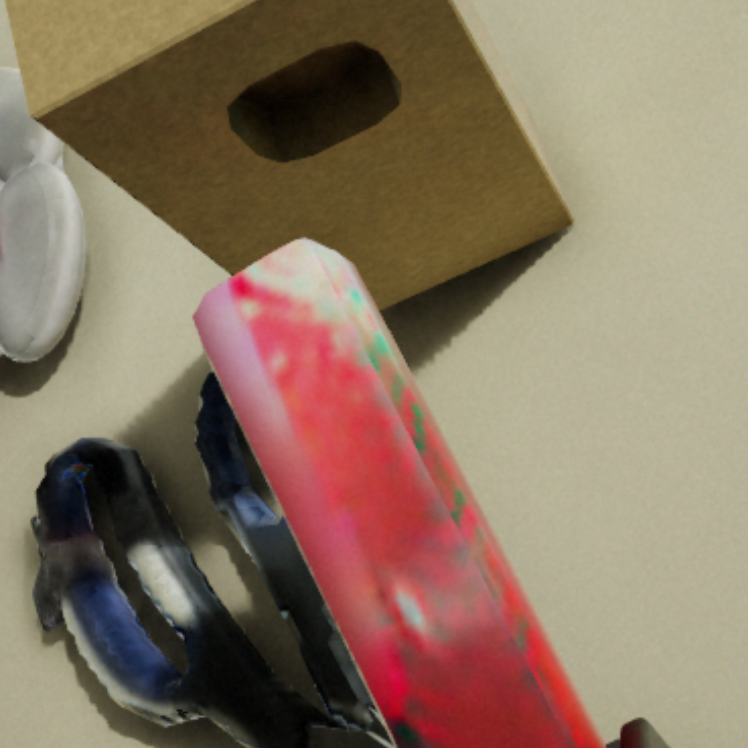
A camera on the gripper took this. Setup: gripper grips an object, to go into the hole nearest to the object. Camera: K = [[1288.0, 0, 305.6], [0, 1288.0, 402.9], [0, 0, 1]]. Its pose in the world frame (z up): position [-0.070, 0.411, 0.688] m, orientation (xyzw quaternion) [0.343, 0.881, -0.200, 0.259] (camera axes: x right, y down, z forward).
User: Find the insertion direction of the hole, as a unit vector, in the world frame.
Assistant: [-0.34, -0.94, 0.00]

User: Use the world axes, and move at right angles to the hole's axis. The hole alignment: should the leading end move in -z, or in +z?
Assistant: -z

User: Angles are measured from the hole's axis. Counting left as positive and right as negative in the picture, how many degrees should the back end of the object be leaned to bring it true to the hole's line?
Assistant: 10°

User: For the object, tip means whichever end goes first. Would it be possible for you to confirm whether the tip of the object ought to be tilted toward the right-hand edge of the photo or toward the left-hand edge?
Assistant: It ought to be tilted toward the right-hand edge.

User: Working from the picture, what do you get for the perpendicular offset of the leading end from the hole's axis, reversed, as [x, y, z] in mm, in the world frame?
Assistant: [-12.1, 4.4, -4.7]

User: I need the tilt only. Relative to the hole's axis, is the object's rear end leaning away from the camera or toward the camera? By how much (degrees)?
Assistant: 9° away

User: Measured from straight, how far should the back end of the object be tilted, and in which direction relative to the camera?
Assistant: 9°, toward the camera

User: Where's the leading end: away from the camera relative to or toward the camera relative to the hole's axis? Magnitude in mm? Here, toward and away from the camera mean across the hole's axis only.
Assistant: 2 mm away

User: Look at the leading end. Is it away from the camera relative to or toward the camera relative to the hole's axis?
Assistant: Away
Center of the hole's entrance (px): [316, 105]
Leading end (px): [262, 270]
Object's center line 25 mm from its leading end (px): [344, 434]
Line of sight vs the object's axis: 69°
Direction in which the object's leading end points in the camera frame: [-0.43, -0.87, 0.25]
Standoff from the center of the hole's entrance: 21 mm
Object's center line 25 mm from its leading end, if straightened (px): [310, 438]
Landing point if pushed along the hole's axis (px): [226, 143]
